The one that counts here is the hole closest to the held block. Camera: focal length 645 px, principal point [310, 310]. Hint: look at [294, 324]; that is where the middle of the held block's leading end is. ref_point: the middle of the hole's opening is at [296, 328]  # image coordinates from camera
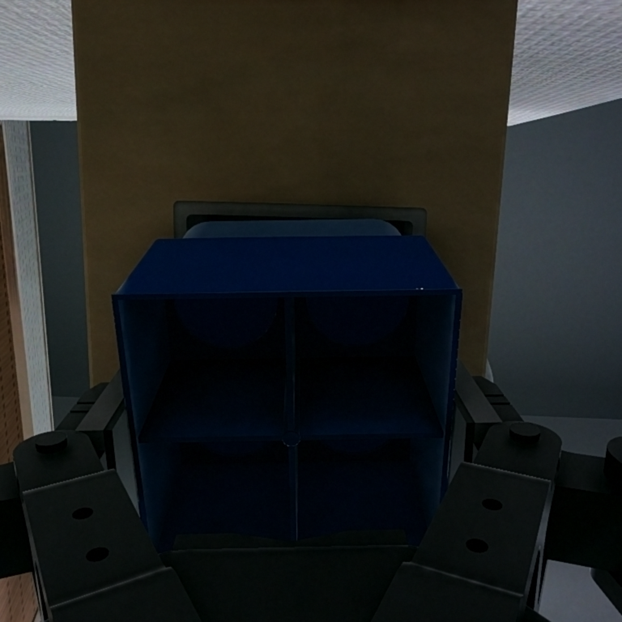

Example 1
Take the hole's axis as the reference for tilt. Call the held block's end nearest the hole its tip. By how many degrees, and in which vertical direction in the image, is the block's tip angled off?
10° up

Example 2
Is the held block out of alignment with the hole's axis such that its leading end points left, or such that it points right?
left
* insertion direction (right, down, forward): [0.06, -0.21, 0.98]
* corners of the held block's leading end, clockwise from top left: [177, 221], [405, 217], [396, 415], [195, 419]
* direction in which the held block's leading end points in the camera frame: [-0.02, -0.37, 0.93]
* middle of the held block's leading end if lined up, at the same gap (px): [294, 333]

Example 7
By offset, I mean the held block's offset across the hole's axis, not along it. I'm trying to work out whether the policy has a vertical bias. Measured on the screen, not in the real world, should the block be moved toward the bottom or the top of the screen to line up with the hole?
Bottom

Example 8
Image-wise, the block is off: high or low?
High

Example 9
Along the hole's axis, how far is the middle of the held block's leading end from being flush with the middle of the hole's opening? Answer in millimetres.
Hard to tell from nearly end-on: probably 0 to 16 mm. A look from the side would help.
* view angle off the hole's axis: 15 degrees
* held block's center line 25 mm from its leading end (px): [293, 364]

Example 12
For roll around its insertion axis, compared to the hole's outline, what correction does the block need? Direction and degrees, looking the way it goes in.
Clockwise 2°

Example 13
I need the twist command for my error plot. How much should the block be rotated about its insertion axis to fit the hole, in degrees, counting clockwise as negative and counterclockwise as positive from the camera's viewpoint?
-2°
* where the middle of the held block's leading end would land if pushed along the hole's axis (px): [296, 319]
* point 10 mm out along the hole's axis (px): [293, 336]
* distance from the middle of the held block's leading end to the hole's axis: 3 mm
